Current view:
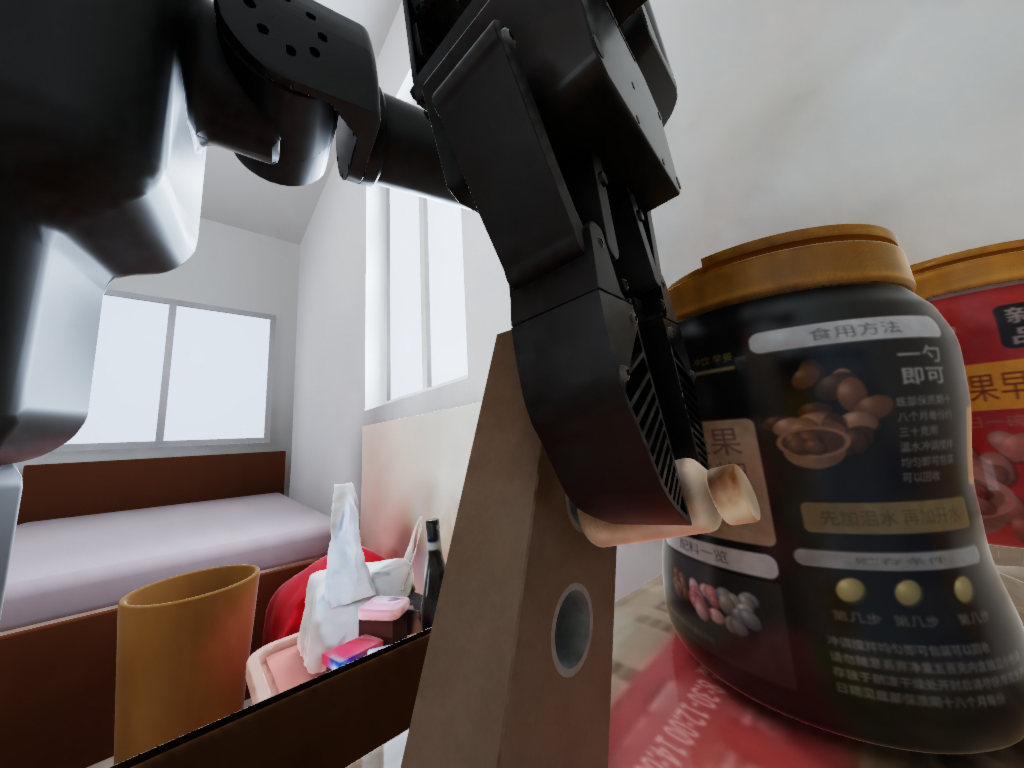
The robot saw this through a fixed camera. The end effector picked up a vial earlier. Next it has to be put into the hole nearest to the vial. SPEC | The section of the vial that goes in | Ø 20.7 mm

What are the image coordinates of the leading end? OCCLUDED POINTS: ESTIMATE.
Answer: (592, 515)

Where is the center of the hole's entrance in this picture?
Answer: (584, 495)

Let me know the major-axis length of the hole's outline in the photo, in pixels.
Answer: 61 px

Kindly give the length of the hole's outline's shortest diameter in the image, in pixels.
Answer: 29 px

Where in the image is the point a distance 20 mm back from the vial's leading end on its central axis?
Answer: (646, 504)

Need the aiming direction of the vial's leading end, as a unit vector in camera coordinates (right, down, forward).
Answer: [-0.70, 0.39, 0.59]

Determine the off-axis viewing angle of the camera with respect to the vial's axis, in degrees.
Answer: 58 degrees

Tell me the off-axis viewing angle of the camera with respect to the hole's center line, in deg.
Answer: 61 degrees

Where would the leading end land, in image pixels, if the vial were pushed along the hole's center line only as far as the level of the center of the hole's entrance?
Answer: (578, 514)

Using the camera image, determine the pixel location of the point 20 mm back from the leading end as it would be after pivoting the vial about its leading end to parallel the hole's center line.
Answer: (650, 521)

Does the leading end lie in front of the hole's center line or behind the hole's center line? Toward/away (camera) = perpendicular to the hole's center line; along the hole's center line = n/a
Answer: in front

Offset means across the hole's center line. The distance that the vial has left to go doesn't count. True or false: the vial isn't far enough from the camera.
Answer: True

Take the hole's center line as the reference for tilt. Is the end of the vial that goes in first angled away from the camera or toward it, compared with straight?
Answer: away

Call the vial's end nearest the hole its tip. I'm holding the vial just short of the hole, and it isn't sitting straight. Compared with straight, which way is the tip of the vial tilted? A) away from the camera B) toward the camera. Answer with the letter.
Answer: A

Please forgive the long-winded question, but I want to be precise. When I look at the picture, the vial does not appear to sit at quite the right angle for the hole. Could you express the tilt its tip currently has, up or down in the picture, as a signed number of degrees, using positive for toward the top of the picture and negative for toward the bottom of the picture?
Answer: -14°

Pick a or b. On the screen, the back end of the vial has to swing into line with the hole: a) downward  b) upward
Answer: a

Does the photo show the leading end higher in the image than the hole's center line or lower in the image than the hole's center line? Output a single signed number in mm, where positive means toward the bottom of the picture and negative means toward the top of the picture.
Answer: 6.7

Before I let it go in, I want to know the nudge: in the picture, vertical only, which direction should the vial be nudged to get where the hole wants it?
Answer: Up
